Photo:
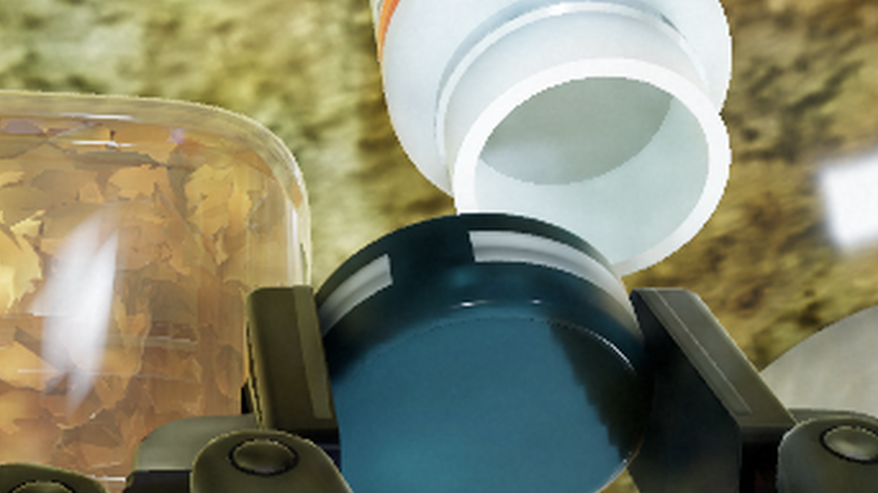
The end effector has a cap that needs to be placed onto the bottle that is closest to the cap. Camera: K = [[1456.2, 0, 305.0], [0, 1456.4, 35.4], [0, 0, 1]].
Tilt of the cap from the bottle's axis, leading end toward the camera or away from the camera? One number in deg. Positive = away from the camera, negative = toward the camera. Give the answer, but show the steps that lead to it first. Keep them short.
If it were straight, the cap would be seen about 43° from end-on
It's seen about 47° from end-on
Its back end leans 47 - 43 = 4° away from the camera, so its leading end points toward the camera
=> -4
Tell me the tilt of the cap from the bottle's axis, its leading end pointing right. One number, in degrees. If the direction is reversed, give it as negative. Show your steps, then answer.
Leading end at (464, 335)
10 mm back along its center line: (477, 401)
If it were straight, that would be at (476, 397)
The difference has a component of 0.5 px right
At about 8.99 px/mm, that's 0.5 / 8.99 = 0.1 mm
Its back end leans asin(0.1 / 10) = 1° that way, so its leading end points left
=> -1
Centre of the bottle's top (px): (591, 176)
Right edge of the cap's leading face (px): (628, 296)
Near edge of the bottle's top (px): (565, 62)
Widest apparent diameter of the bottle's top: 280 px
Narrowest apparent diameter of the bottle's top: 219 px
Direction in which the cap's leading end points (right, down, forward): [-0.06, -0.56, 0.83]
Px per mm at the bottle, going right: 7.7
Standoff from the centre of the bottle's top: 25.3 mm
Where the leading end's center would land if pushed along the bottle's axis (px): (440, 204)
